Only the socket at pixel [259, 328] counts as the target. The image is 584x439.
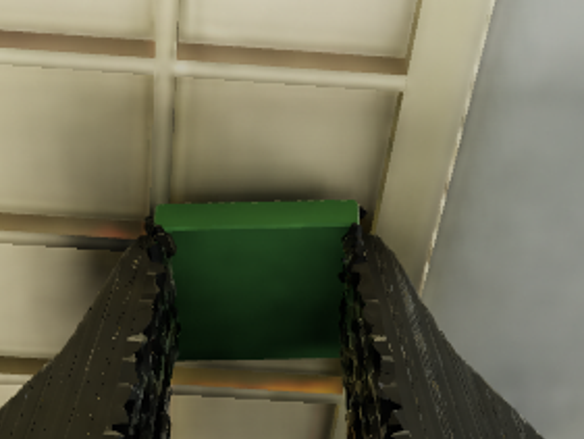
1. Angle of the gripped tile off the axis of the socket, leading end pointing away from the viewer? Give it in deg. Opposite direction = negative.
-0.2

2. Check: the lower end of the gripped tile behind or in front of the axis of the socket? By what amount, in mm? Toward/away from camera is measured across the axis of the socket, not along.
in front, 12.9 mm

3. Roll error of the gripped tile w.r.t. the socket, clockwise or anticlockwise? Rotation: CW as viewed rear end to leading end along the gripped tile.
anticlockwise

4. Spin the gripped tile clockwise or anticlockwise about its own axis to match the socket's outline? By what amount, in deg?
clockwise, 6.1 degrees

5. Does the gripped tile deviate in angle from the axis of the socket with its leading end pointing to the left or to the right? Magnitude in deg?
left, 1.3 degrees

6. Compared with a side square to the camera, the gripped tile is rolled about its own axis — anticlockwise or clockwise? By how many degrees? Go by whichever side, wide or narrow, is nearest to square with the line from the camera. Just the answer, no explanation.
anticlockwise, 1.6 degrees

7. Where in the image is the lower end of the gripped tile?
[259, 271]

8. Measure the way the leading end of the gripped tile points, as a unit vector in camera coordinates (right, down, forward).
[0.00, -0.73, 0.68]

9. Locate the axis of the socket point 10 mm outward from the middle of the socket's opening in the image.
[257, 382]

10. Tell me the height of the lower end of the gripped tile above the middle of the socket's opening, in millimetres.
1.4 mm

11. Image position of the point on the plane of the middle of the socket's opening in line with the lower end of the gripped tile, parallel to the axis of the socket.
[259, 264]

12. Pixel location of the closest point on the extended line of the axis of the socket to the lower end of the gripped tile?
[259, 335]
